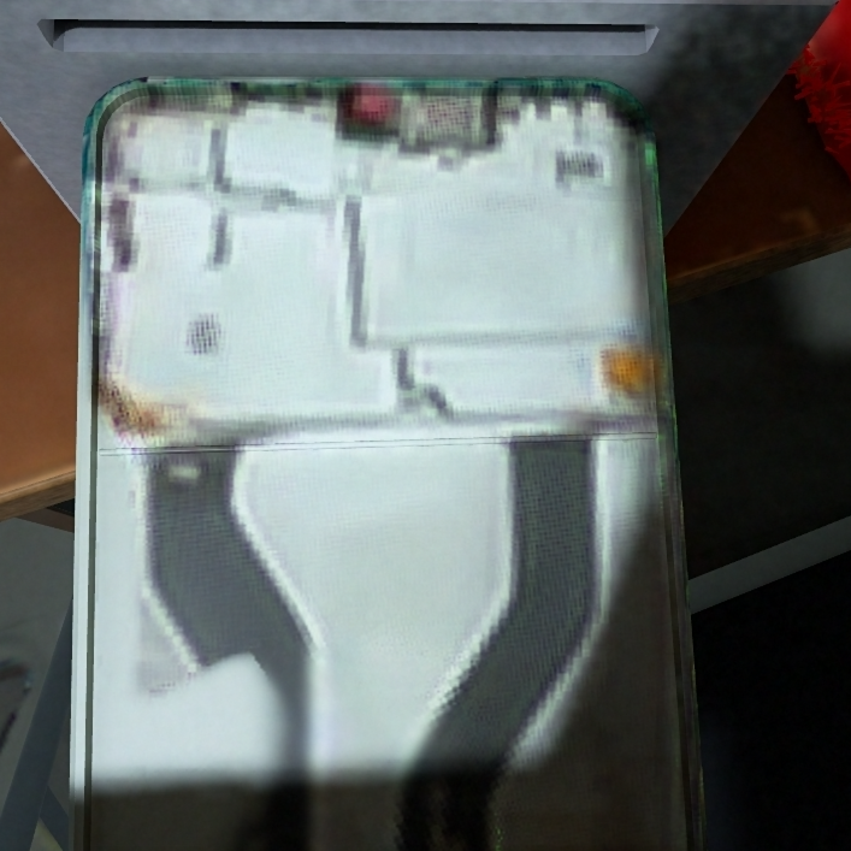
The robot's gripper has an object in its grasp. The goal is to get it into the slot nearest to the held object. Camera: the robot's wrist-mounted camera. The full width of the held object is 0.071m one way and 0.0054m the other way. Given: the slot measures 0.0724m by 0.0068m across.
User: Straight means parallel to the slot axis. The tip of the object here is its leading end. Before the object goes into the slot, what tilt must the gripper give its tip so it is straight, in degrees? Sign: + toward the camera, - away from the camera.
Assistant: -4°

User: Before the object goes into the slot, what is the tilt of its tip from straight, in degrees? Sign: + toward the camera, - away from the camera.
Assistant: +4°

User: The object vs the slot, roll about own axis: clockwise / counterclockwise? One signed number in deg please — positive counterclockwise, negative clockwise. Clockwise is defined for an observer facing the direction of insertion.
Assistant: -1

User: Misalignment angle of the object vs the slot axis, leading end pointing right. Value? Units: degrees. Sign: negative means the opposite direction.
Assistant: 0

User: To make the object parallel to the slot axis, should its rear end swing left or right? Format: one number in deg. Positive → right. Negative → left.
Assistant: 0

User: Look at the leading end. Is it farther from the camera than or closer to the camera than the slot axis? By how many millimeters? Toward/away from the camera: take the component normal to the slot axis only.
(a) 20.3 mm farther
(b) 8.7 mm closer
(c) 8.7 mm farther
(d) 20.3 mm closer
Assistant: c

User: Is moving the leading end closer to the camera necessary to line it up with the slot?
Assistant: yes

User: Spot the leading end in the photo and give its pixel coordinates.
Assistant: (374, 84)

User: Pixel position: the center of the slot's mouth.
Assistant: (356, 38)

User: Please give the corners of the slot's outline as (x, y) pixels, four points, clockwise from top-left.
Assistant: (35, 19), (661, 24), (647, 55), (54, 51)

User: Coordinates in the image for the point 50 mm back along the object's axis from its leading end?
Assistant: (385, 476)

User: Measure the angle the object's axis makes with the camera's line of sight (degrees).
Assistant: 64 degrees

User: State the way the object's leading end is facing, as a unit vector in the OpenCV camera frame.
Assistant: [-0.04, -0.99, 0.16]

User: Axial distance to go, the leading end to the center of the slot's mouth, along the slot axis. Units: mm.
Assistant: 1.0 mm

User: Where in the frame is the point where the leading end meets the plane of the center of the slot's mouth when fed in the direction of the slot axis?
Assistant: (374, 76)

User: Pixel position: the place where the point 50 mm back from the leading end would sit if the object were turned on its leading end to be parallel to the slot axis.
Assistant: (382, 473)
